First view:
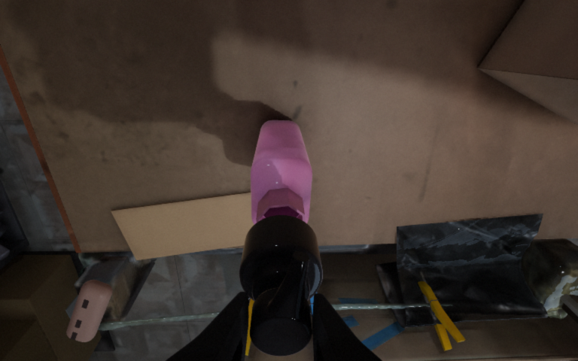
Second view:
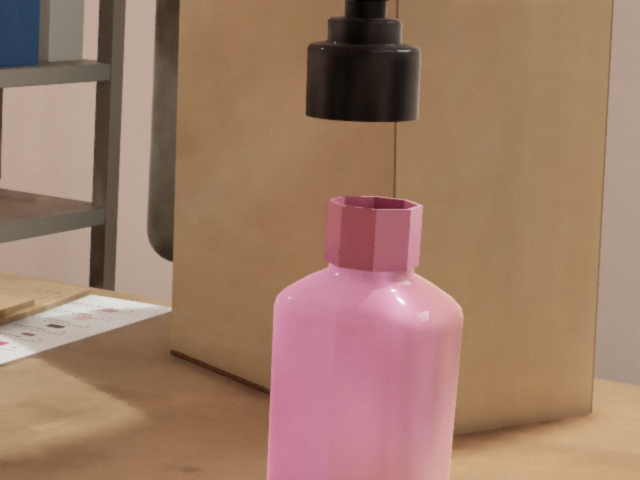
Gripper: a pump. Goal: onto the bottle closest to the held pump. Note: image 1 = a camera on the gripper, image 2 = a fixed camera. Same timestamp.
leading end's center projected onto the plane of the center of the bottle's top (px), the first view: [280, 216]
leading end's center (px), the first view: [281, 246]
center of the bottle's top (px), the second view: [375, 202]
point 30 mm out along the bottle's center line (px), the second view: [381, 107]
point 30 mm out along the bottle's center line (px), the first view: [281, 261]
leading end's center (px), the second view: [361, 116]
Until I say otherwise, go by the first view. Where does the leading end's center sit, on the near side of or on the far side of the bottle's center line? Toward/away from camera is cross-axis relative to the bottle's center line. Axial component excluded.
near side
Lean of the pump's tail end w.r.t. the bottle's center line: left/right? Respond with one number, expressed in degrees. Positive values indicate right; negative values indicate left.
-1
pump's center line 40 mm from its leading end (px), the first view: [281, 314]
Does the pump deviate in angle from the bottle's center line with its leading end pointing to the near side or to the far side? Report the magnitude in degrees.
far side, 1°
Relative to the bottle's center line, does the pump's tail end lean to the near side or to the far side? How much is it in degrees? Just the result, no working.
near side, 1°
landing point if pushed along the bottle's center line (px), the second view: [356, 200]
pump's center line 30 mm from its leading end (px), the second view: [365, 19]
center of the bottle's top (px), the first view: [281, 225]
